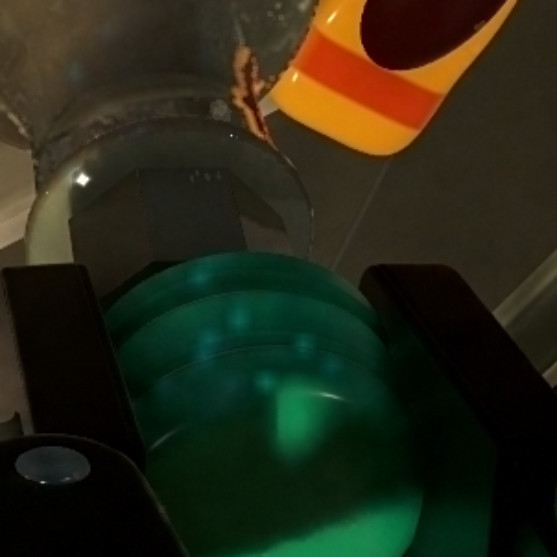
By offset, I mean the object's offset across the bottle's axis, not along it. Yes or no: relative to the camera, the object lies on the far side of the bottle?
No
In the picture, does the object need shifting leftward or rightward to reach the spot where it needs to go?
It needs shifting leftward.
